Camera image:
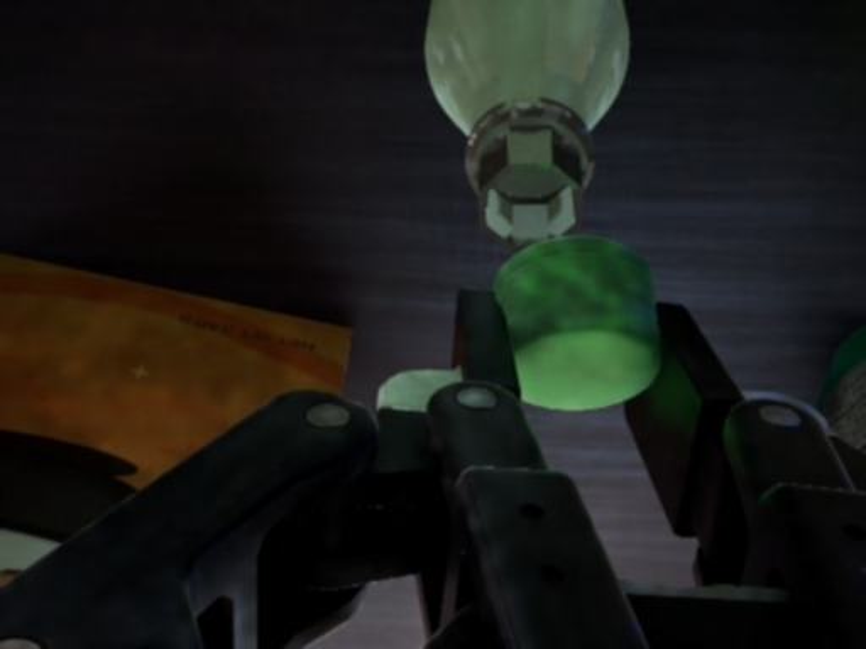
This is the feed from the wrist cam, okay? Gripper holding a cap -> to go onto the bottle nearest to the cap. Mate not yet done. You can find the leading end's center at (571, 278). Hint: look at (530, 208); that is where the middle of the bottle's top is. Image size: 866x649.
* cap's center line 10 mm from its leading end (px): (576, 329)
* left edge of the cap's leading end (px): (494, 283)
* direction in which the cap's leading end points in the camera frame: [0.01, -0.83, 0.55]
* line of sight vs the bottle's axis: 32°
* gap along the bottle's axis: 26 mm
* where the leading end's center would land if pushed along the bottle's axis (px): (565, 194)

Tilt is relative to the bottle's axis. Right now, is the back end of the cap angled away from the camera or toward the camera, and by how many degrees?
Away from the camera, 18 degrees

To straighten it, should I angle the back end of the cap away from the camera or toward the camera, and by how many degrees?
Toward the camera, 18 degrees

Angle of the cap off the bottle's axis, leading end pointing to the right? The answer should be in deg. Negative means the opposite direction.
-1

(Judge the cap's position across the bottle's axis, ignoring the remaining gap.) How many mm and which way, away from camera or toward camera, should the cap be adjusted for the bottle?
3 mm away from the camera.
